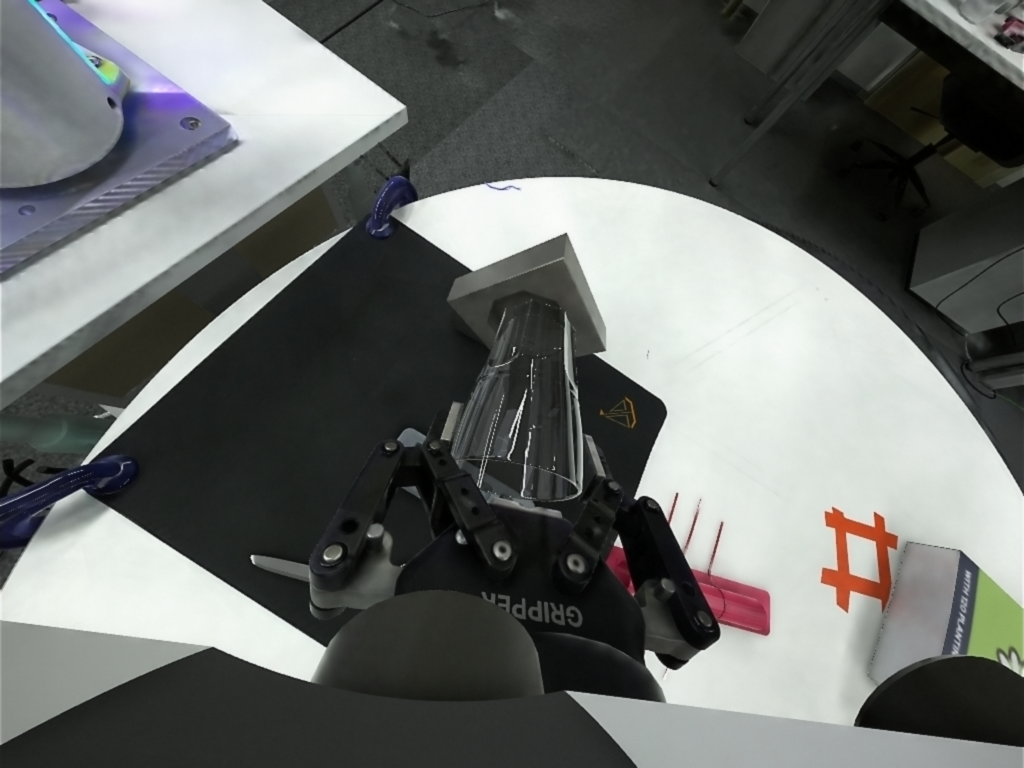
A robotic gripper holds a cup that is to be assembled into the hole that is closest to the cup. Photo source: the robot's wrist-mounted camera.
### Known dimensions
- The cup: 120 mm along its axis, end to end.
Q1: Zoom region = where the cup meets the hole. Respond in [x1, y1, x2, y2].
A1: [330, 180, 680, 530]
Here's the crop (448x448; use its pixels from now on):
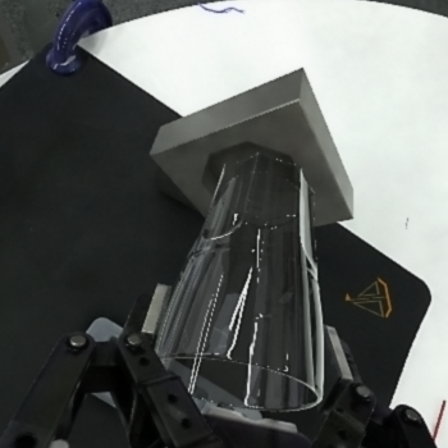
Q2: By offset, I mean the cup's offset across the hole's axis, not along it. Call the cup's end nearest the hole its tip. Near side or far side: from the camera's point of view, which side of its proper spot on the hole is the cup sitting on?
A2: Near side
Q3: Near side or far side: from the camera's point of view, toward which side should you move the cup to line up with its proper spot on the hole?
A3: Far side
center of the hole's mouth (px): (252, 183)
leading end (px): (264, 189)
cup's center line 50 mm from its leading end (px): (252, 257)
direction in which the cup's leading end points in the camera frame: [0.17, -0.83, 0.53]
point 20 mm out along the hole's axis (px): (247, 208)
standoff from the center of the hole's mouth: 6.0 mm
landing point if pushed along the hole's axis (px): (265, 182)
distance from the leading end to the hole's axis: 8.4 mm
